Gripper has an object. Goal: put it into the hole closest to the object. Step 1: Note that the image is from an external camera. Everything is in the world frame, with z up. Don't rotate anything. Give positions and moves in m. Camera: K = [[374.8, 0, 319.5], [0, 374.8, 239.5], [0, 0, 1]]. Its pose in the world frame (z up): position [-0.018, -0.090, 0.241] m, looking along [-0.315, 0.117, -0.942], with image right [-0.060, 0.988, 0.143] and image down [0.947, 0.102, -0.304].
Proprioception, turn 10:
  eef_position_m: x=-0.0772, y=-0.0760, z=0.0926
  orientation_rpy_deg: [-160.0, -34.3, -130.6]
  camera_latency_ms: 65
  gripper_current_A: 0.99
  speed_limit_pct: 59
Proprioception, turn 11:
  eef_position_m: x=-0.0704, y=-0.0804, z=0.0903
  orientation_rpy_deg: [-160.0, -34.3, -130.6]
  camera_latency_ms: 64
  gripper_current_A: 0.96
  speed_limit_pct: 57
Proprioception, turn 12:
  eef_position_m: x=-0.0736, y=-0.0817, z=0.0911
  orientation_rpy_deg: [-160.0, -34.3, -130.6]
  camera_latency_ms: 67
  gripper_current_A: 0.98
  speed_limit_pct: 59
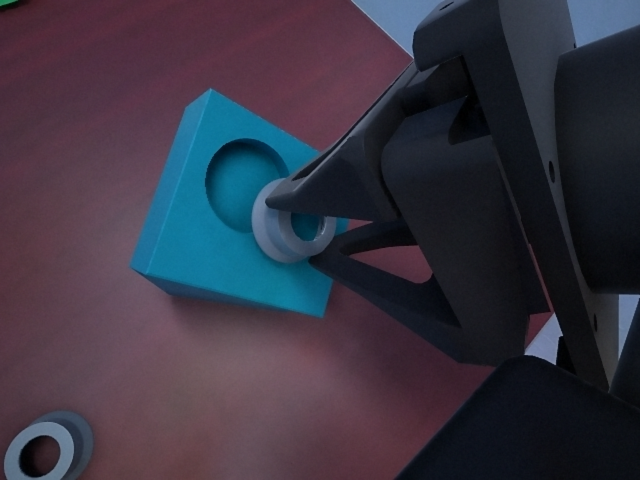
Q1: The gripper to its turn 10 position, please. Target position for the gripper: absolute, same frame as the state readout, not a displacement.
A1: x=-0.0772, y=-0.0760, z=0.0926
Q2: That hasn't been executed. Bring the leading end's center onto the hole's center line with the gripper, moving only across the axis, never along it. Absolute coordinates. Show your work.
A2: Now at x=-0.0736, y=-0.0817, z=0.0911
Move by x=-0.0092, y=-0.0158, z=0.0124
x: -0.0736 - 0.0092 = -0.0828
y: -0.0817 - 0.0158 = -0.0975
z: 0.0911 + 0.0124 = 0.1035
Final answer: x=-0.0828, y=-0.0975, z=0.1035
